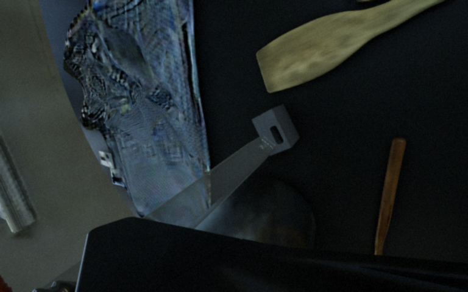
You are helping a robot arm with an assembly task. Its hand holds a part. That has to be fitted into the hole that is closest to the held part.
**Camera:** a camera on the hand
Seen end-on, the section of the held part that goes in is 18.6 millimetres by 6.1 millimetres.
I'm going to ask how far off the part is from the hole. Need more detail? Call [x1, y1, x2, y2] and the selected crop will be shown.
[190, 90, 290, 190]
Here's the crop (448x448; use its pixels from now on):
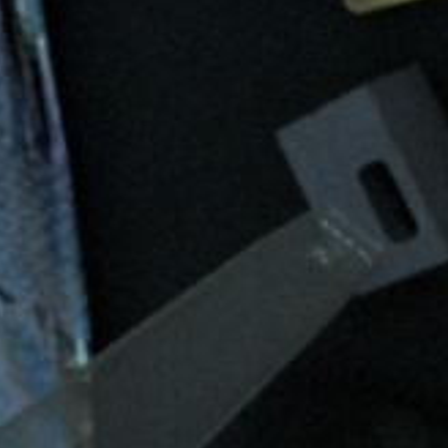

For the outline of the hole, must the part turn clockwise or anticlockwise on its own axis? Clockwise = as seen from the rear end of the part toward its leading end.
Clockwise

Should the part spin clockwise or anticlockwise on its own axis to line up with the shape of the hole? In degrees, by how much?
Clockwise, 27 degrees

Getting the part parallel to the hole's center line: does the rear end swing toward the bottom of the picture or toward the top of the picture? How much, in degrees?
Down, 4 degrees

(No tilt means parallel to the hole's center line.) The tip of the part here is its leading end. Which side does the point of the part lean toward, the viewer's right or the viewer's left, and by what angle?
The viewer's left, 4°

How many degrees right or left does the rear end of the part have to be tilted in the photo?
4° left.

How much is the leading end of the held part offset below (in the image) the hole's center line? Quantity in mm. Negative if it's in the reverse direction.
2.6

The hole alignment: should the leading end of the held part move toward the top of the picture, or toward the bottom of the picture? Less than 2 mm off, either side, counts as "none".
Up

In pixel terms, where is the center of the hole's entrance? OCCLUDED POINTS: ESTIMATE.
(388, 202)

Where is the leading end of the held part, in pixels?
(349, 234)

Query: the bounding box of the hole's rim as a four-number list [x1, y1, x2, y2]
[358, 160, 417, 243]

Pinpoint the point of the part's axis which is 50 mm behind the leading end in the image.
(269, 298)

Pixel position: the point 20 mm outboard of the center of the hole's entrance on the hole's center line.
(359, 224)

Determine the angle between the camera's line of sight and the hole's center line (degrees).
22 degrees

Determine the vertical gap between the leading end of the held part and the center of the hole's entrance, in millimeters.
19.2 mm

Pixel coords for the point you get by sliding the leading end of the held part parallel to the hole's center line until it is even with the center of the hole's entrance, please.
(377, 212)
